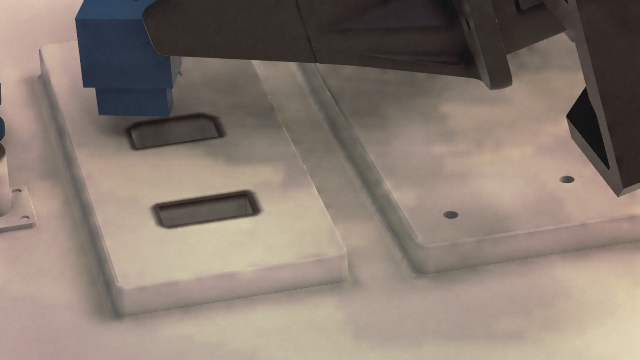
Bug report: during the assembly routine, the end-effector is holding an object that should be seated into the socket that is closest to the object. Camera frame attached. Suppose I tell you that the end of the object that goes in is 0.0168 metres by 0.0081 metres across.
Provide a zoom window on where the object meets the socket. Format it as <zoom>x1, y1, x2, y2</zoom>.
<zoom>0, 0, 290, 290</zoom>
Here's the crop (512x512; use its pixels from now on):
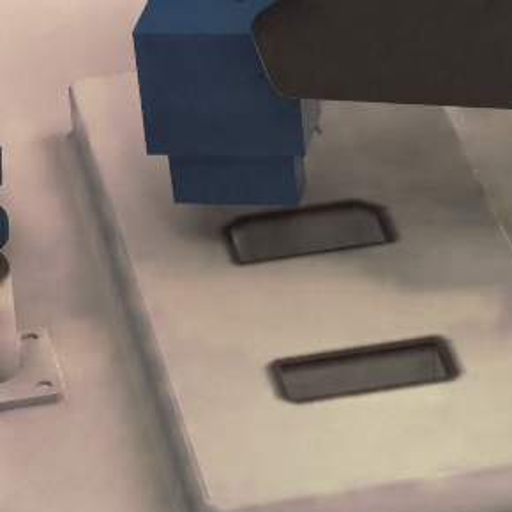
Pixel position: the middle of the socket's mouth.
(306, 230)
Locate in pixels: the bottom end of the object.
(242, 190)
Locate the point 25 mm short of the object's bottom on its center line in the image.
(223, 19)
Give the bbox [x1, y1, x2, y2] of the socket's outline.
[231, 202, 386, 259]
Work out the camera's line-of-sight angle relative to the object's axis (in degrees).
61.9°
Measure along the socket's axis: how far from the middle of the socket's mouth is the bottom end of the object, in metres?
0.0072 m
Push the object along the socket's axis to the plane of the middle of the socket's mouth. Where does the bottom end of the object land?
(245, 238)
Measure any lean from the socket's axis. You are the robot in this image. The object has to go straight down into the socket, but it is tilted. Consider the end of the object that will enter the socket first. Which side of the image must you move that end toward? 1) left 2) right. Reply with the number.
1
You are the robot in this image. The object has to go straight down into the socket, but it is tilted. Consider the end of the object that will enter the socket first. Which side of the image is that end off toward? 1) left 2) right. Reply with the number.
2
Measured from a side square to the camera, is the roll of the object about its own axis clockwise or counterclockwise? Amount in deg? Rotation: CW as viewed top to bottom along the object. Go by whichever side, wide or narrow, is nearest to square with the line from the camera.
Clockwise, 13.7°
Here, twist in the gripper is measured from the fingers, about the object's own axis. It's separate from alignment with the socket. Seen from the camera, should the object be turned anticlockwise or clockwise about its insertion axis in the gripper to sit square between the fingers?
Anticlockwise
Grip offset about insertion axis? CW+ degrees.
+21.7°
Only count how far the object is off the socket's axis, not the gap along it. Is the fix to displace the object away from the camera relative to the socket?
Yes
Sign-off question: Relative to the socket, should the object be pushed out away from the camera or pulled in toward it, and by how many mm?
Out away from the camera, 1.2 mm
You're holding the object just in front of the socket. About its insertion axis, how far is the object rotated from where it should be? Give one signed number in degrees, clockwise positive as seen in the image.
+21.4°
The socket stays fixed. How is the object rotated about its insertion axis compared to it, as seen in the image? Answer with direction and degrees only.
clockwise 21.4 degrees
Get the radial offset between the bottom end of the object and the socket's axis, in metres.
0.0083 m
